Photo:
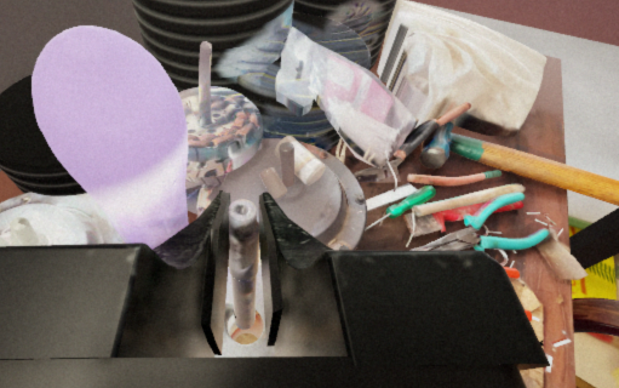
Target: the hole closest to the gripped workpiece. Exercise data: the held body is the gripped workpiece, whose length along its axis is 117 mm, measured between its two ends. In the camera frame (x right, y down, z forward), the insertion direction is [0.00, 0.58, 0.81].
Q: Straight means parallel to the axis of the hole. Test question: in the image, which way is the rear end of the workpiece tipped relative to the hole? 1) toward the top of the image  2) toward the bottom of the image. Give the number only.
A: 1
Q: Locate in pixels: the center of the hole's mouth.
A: (245, 324)
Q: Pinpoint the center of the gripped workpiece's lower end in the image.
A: (244, 319)
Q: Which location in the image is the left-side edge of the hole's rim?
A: (227, 324)
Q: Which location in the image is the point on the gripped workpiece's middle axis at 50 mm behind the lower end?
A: (244, 285)
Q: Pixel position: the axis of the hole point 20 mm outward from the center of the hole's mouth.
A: (244, 317)
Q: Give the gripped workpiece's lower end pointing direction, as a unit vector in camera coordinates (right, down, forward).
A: [0.00, 0.68, 0.74]
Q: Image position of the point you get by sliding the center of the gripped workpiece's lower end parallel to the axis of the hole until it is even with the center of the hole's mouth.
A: (245, 327)
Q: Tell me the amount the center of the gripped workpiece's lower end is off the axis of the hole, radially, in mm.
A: 2 mm
